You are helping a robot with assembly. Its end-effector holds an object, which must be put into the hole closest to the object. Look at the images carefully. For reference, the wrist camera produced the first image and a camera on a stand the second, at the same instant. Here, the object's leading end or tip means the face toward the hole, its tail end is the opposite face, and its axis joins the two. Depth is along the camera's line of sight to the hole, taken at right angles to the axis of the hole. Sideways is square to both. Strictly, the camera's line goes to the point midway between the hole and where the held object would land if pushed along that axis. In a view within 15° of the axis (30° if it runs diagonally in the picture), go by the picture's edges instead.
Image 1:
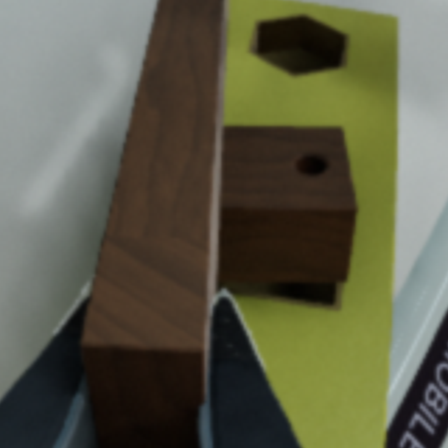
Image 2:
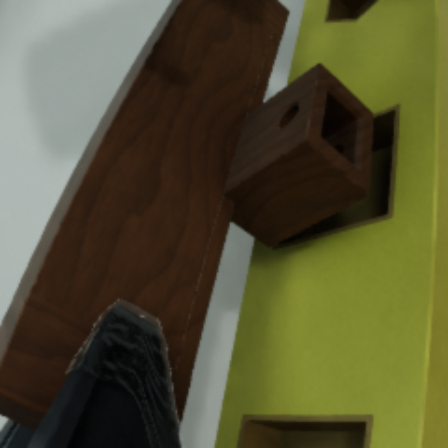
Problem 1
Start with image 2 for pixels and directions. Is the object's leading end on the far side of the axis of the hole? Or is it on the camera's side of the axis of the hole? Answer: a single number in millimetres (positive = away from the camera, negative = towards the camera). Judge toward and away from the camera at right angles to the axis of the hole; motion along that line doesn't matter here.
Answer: -3.9
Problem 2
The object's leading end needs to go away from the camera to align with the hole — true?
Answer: Yes
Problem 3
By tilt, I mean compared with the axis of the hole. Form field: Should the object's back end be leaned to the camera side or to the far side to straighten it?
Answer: The back end should be leaned 8° to the camera side.
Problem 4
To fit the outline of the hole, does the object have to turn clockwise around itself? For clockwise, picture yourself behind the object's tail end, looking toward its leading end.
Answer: Yes
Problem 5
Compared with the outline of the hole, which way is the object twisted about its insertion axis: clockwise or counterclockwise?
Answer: It's twisted counterclockwise.
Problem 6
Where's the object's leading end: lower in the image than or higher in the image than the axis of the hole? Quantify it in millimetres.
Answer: Lower, 2.6 mm
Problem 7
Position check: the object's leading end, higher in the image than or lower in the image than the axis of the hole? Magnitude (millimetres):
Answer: Lower, 2.6 mm
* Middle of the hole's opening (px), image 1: (262,238)
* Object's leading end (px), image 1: (267,237)
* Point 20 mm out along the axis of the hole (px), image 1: (272,176)
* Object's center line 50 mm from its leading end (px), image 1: (276,29)
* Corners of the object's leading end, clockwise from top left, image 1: (196,196), (335,198), (347,283), (189,281)
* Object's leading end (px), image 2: (322,180)
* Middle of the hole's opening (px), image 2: (335,177)
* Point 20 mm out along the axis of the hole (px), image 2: (282,136)
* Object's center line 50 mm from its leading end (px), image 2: (161,50)
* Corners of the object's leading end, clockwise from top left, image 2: (285,169), (374,113), (370,196), (268,248)
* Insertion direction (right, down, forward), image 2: [0.66, 0.42, 0.62]
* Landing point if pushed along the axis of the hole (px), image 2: (336,191)
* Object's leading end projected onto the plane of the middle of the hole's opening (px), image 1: (264,254)
